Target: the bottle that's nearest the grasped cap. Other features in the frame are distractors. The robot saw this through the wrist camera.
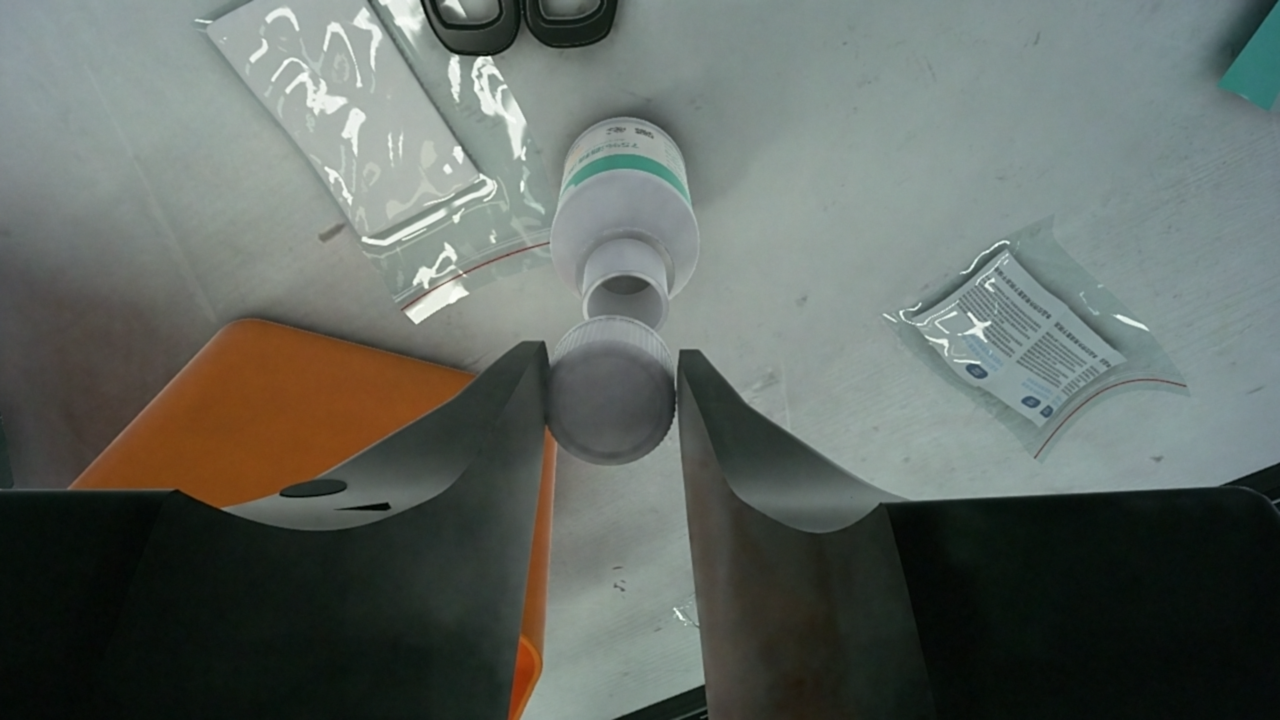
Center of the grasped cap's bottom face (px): [612, 375]
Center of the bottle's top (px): [625, 308]
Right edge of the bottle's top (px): [669, 309]
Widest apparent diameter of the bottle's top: 88 px
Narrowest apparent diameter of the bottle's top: 75 px
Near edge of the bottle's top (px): [625, 269]
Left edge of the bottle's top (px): [581, 308]
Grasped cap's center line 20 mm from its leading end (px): [608, 406]
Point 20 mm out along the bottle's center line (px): [625, 351]
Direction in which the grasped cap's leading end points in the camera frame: [0.00, -0.29, 0.96]

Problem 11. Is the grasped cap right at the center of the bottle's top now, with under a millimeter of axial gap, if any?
No
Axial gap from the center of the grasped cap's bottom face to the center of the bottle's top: 30.4 mm
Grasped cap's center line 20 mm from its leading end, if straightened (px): [610, 432]
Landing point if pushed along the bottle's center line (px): [613, 307]

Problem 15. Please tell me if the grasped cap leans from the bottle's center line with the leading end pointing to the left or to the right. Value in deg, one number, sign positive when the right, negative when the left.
1

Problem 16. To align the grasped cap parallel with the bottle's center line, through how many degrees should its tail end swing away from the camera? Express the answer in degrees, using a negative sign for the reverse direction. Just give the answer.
17

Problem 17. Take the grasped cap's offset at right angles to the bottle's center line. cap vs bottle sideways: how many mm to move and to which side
3.0 mm, right

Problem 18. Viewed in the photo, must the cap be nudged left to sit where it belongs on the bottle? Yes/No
No
